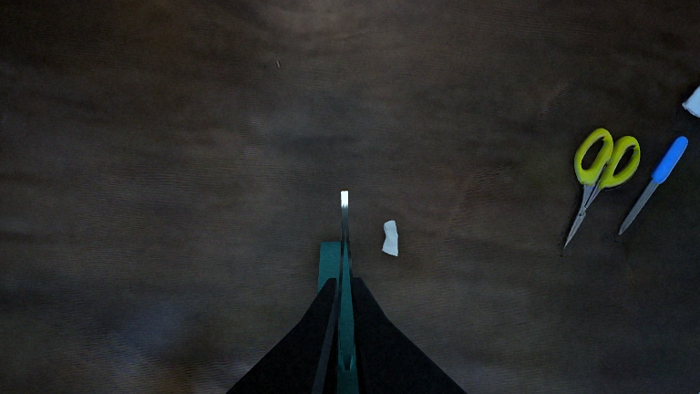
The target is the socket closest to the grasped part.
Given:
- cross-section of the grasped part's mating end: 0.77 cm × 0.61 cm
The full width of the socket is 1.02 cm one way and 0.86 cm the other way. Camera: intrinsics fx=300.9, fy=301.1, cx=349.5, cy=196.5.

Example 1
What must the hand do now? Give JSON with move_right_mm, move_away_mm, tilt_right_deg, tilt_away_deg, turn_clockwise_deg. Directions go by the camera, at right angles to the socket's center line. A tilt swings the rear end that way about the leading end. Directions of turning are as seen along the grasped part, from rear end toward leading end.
{"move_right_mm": -3.1, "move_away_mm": 10.5, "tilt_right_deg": 1, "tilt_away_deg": 7, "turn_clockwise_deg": -2}
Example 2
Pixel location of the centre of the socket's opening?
(340, 362)
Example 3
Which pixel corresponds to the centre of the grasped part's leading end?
(347, 369)
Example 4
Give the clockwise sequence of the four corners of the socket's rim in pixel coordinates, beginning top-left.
(329, 355), (350, 354), (351, 369), (329, 371)
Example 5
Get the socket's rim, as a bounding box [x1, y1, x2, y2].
[329, 354, 351, 371]
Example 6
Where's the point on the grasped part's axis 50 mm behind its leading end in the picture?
(345, 273)
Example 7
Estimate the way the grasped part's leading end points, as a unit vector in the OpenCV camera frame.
[0.01, 0.91, 0.42]
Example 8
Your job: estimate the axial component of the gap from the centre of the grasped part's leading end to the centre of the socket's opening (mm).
7 mm
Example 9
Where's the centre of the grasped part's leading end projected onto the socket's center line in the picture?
(340, 349)
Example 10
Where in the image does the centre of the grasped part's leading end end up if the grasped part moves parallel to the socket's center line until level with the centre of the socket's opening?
(347, 382)
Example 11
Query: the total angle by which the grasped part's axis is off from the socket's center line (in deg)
7°
